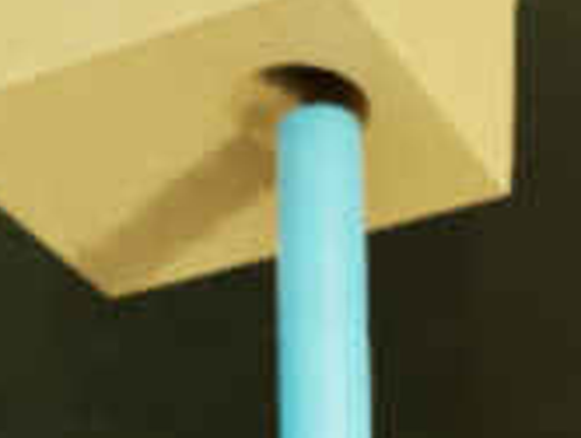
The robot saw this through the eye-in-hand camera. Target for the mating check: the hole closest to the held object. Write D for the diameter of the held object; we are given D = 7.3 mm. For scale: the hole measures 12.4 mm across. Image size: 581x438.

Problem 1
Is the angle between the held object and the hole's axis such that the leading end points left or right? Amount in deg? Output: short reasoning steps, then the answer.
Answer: Leading end at [318, 123]
20 mm back along its center line: [323, 331]
If it were straight, that would be at [305, 328]
The difference has a component of 18.2 px right
At about 12.23 px/mm, that's 18.2 / 12.23 = 1.5 mm
Its rear end leans asin(1.5 / 20) = 4° that way, so its leading end points left
Final answer: 4° left
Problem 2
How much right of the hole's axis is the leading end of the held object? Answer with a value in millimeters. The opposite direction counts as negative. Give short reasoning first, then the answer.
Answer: Leading end at [318, 123], hole at [298, 110]
Gap along the axis ≈ 1.4 mm
Pushed straight in, it lands at [319, 110]
Its miss has a component of 20.5 px right
Scale that way ≈ 11.66 px/mm
Offset = 20.5 / 11.66 = 1.8 mm
Final answer: +1.8
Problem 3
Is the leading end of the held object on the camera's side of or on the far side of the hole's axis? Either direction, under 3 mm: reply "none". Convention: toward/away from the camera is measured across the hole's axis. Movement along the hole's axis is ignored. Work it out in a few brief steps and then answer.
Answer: Leading end at [318, 123], hole at [298, 110]
Gap along the axis ≈ 1.4 mm
Pushed straight in, it lands at [319, 110]
Its miss has a component of 1.6 px towards the camera
Scale that way ≈ 7.15 px/mm
Offset = 1.6 / 7.15 = 0.2 mm
Final answer: none
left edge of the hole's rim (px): [226, 104]
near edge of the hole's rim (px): [301, 64]
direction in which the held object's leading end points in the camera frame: [-0.02, -0.94, 0.34]
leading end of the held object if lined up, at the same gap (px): [297, 123]
